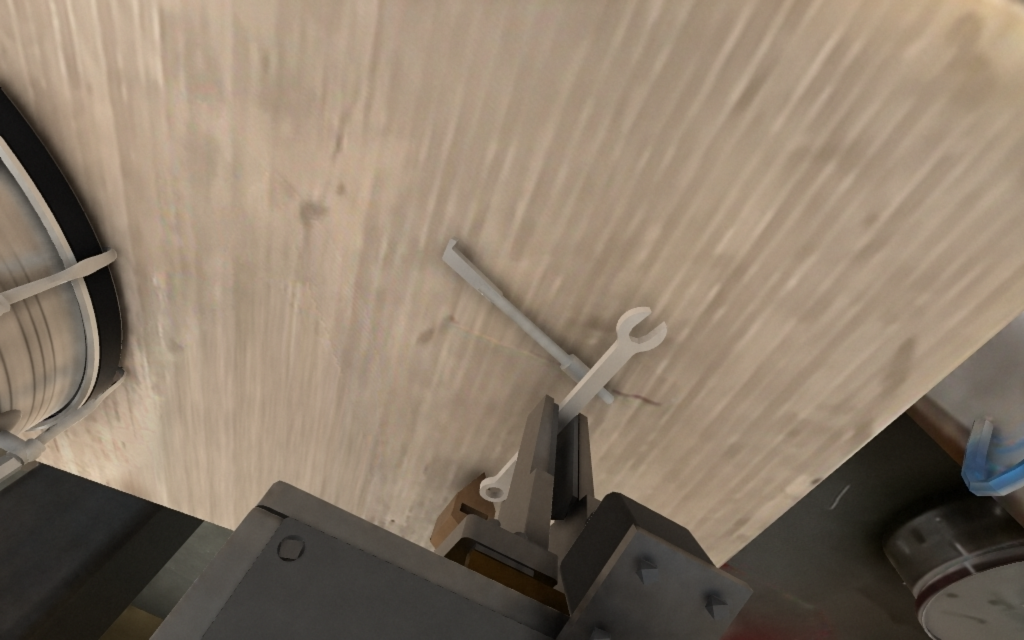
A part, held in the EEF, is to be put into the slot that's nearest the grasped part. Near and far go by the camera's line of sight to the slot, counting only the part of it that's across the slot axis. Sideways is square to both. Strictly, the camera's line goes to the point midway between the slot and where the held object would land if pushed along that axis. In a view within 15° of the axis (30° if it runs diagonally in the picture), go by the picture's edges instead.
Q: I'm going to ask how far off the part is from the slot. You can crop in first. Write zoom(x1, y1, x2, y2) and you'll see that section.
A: zoom(430, 450, 540, 560)
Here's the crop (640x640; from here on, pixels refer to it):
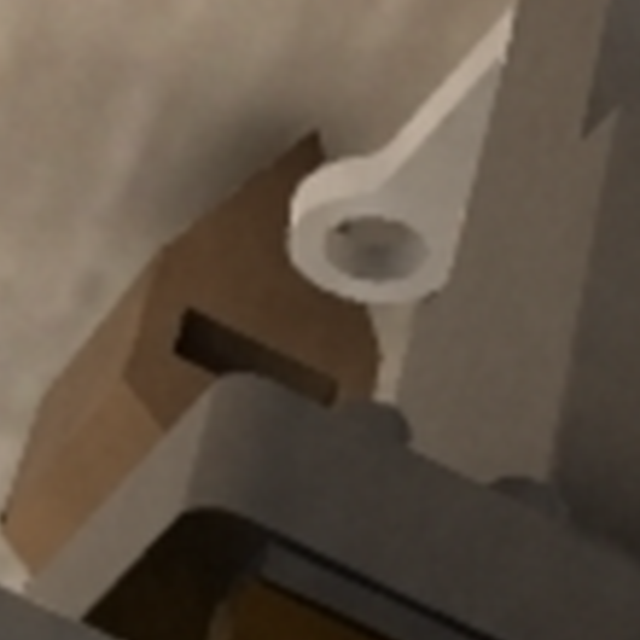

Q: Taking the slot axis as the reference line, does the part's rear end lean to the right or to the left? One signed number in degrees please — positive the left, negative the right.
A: -1

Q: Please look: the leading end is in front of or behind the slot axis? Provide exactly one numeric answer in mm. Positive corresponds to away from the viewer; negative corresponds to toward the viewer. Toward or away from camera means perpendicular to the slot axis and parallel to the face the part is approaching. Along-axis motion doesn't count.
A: -2.9

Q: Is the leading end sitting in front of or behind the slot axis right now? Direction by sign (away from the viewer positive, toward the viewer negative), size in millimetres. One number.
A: -2.9

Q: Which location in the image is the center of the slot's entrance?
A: [257, 367]

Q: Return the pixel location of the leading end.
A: [336, 274]

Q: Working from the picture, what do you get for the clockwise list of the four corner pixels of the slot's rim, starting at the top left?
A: [186, 305], [339, 380], [329, 430], [172, 354]

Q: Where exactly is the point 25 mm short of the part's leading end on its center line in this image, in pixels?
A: [477, 118]

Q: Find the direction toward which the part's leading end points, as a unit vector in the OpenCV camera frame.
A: [-0.49, 0.72, 0.49]

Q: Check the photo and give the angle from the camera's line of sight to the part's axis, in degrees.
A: 40°

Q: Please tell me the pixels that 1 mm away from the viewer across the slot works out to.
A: 9.3

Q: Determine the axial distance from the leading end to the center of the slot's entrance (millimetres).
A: 19.6 mm

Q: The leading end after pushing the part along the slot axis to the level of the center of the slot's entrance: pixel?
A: [238, 387]
